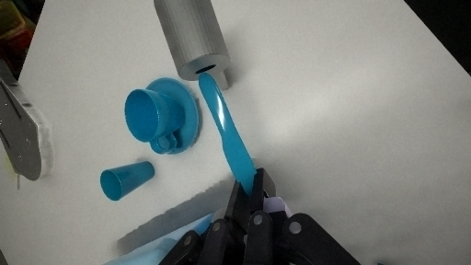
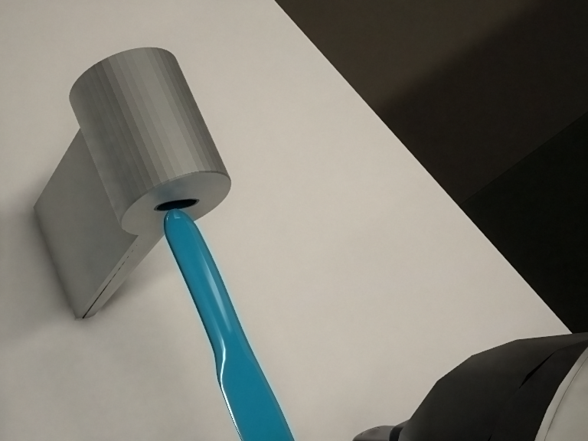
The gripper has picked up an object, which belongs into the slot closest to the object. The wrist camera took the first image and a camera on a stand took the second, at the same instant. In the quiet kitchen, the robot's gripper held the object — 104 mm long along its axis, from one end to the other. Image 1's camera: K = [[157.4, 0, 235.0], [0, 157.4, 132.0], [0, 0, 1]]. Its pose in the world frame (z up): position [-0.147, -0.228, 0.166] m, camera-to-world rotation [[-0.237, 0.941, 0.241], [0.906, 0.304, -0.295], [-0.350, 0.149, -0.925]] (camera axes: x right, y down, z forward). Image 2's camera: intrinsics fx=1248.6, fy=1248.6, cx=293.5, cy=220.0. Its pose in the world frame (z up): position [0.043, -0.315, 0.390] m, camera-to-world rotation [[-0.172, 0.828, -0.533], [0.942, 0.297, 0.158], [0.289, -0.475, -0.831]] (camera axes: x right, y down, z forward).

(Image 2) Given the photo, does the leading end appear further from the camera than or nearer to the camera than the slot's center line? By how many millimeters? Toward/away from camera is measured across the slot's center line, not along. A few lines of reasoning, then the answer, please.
Image 2: leading end at x=172, y=210, slot at x=176, y=204
Image 1: leading end at x=202, y=73, slot at x=205, y=69
Let g be the gap along the axis, d the offset away from image 2's camera, and s the offset to the right in image 2
s ≈ -1.9 mm
In image 2 it looks 1.0 mm out along the axis: 0.92 g + 0.39 d = 1.0
In image 1 it looks -2.9 mm across the axis (right is positive): 0.74 d + 0.67 s = -2.9
Solving: g = 2.0 mm, d = -2.2 mm
=> 2.2 mm nearer
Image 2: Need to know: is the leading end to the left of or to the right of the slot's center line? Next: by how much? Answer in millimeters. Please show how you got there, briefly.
Leading end at x=172, y=210, slot at x=176, y=204
Gap along the axis ≈ 2.0 mm
Pushed straight in, it lands at x=169, y=204
Its miss has a component of 6.3 px to the left
Scale that way ≈ 3.33 px/mm
Offset = 6.3 / 3.33 = 1.9 mm
=> 1.9 mm left
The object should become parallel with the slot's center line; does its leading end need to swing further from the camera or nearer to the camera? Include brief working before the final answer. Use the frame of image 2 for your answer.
Leading end at x=172, y=210
50 mm back along its center line: x=238, y=361
If it were straight, that would be at x=235, y=358
The difference has a component of 5.5 px further from the camera
At about 0.93 px/mm, that's 5.5 / 0.93 = 5.9 mm
Its tail end leans asin(5.9 / 50) = 7° that way, so its leading end points nearer to the camera
=> Further
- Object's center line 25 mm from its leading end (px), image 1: x=217, y=107
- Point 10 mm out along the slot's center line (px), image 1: x=210, y=83
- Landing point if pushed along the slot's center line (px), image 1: x=201, y=70
